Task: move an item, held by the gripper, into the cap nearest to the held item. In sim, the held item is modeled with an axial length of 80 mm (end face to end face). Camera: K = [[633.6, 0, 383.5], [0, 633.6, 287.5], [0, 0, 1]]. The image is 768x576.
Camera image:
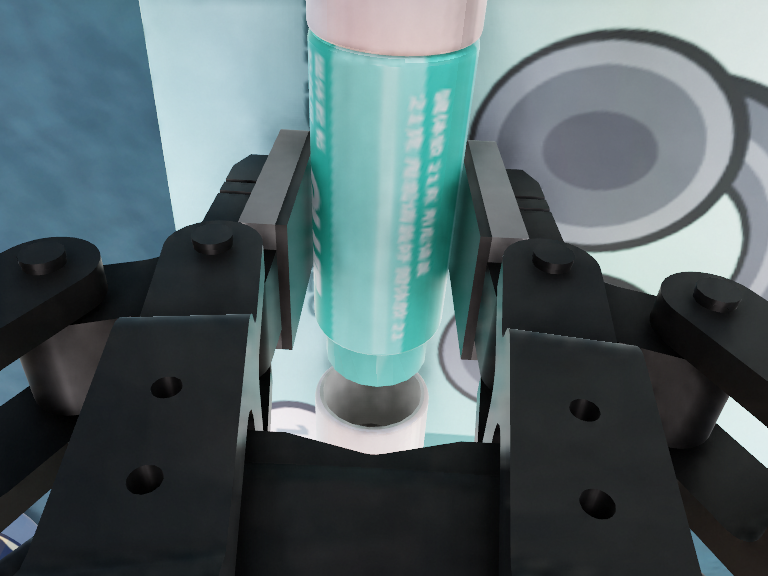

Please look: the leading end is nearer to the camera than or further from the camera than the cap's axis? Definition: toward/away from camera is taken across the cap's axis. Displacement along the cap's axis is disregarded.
Nearer
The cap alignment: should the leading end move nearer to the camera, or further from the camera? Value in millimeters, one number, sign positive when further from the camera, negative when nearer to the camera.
2.4
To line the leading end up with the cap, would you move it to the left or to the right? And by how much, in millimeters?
0.5 mm left
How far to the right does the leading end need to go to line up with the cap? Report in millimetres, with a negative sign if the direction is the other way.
-0.5
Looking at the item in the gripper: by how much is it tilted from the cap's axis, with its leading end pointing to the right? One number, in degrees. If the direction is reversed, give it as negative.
-1
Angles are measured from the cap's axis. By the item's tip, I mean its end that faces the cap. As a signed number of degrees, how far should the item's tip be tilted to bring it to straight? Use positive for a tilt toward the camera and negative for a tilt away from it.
+4°
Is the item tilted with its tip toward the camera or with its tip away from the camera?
It's tilted 4° with its tip away from the camera.
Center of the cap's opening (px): [372, 390]
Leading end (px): [376, 349]
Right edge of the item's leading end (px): [425, 352]
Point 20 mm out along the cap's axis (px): [375, 320]
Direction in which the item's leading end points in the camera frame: [-0.05, 0.78, 0.62]
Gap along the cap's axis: 14.1 mm
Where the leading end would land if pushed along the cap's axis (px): [374, 398]
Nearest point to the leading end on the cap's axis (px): [374, 342]
